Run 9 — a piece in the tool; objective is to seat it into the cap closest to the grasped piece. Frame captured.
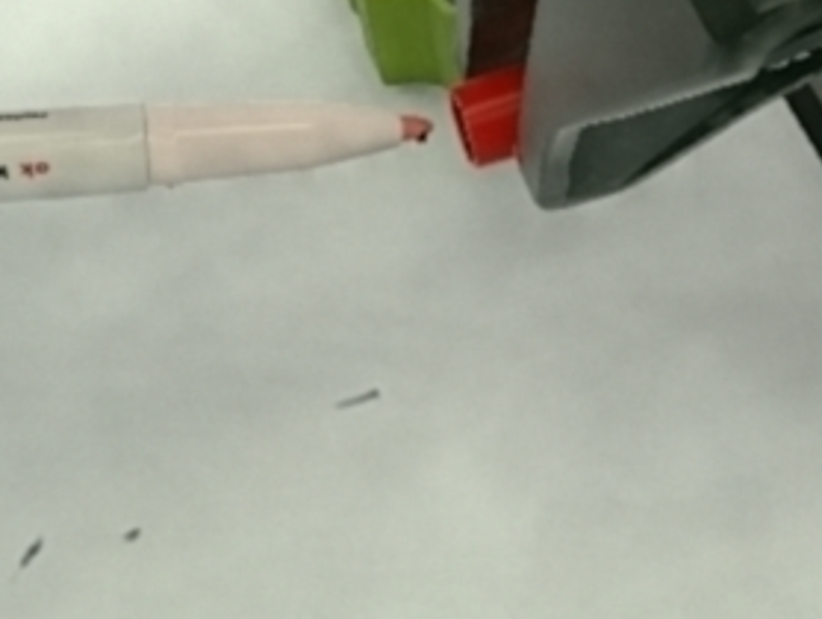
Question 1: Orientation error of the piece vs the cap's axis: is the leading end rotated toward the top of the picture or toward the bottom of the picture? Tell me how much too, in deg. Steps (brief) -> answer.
Leading end at (433, 127)
30 mm back along its center line: (171, 146)
If it were straight, that would be at (182, 204)
The difference has a component of 57.5 px toward the top of the picture
At about 8.96 px/mm, that's 57.5 / 8.96 = 6.4 mm
Its rear end leans asin(6.4 / 30) = 12° that way, so its leading end points toward the bottom of the picture
Answer: down, 12 degrees
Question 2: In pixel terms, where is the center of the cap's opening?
(461, 128)
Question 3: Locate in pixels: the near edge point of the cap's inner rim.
(467, 127)
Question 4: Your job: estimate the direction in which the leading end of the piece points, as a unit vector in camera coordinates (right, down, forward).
[0.97, -0.06, 0.25]
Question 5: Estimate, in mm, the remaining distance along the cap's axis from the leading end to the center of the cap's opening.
3.8 mm
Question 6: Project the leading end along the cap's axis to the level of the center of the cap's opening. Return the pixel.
(464, 118)
